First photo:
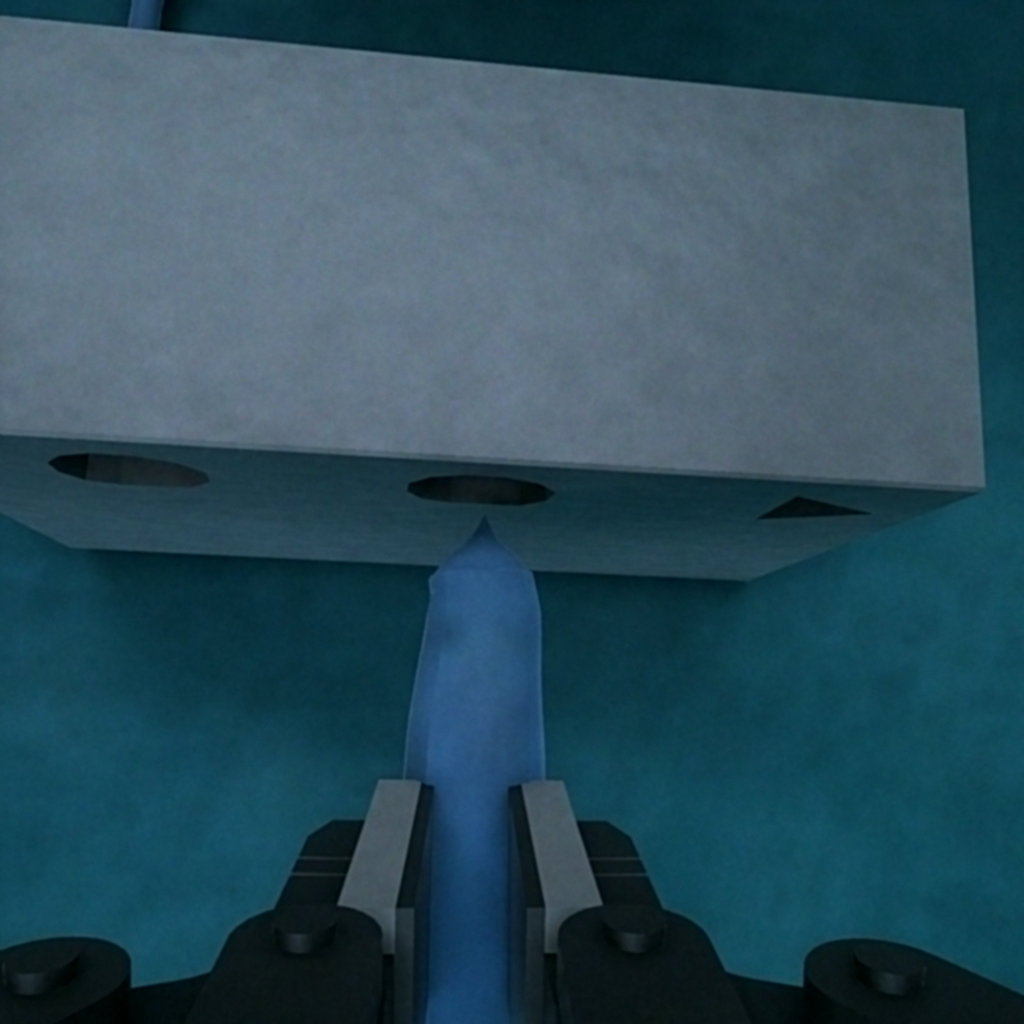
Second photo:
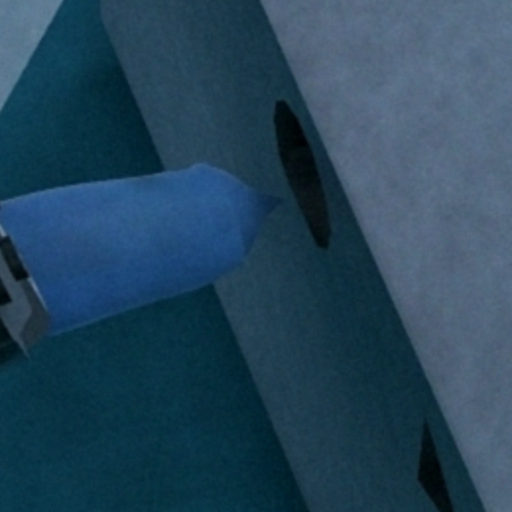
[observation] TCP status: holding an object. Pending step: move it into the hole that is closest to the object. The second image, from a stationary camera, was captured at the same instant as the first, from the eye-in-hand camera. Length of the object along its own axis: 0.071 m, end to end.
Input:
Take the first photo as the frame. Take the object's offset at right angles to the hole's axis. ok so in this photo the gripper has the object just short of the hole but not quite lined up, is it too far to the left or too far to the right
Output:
too far to the right
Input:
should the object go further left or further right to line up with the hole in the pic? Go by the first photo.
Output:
further left
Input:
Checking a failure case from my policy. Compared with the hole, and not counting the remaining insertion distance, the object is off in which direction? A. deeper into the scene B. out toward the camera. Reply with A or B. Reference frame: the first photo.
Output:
A
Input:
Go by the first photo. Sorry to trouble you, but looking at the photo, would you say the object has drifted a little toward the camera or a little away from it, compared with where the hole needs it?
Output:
away
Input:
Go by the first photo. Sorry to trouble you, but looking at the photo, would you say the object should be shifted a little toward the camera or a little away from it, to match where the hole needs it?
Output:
toward
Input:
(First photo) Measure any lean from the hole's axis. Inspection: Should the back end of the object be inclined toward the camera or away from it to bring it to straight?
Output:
The back end should be inclined 3° away from the camera.
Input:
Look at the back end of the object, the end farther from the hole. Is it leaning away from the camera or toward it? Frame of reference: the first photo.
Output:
Toward it
